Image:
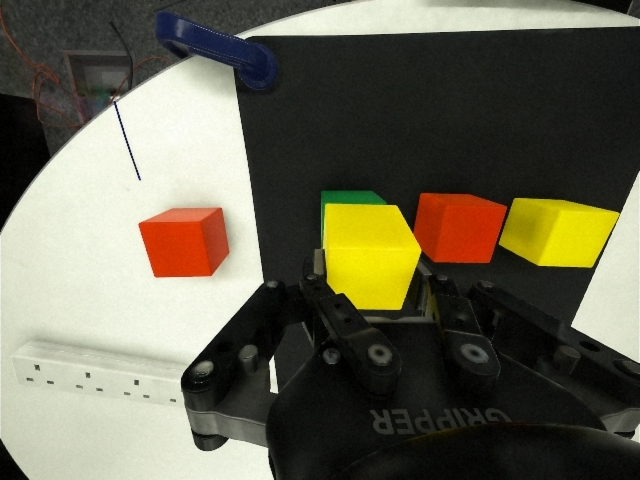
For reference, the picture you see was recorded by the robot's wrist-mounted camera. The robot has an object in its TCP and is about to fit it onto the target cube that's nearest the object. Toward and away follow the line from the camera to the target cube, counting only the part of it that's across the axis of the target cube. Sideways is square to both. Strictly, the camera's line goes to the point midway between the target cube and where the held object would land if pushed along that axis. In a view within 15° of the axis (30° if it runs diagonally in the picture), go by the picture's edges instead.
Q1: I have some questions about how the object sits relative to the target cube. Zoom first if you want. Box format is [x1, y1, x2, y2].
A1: [310, 160, 450, 300]
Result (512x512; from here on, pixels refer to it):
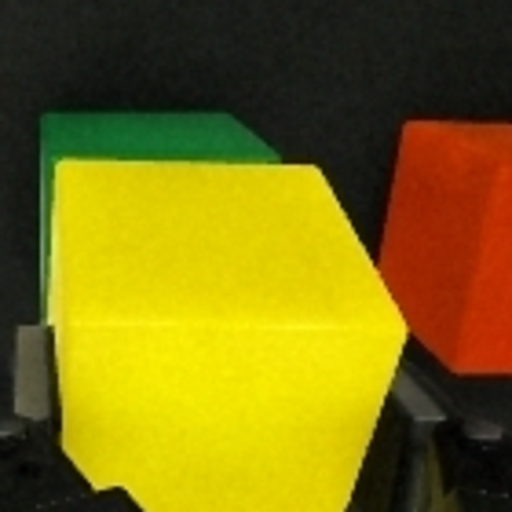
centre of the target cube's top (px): (158, 266)
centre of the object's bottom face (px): (172, 268)
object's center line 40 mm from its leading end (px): (205, 405)
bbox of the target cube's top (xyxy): [44, 153, 283, 369]
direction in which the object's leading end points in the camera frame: [-0.01, -0.59, 0.81]
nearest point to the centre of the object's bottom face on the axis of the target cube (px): (168, 289)
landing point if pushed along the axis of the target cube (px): (161, 247)
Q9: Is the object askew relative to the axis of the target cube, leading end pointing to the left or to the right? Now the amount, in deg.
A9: right, 6.7°
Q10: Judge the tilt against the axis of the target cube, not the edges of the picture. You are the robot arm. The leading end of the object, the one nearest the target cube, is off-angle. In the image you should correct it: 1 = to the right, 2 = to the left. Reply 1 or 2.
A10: 2
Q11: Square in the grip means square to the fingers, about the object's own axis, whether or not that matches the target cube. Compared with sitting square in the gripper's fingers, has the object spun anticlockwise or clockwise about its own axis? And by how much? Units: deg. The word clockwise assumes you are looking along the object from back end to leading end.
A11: clockwise, 1.2°
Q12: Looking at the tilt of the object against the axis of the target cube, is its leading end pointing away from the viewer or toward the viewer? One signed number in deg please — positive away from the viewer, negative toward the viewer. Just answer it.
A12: -12.7
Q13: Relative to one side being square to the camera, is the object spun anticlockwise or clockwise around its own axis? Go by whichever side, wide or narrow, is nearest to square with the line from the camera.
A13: clockwise
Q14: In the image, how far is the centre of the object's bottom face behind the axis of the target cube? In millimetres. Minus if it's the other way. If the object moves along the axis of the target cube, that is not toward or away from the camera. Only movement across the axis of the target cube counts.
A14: -4
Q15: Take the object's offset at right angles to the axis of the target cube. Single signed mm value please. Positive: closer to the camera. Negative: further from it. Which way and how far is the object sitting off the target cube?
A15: 4
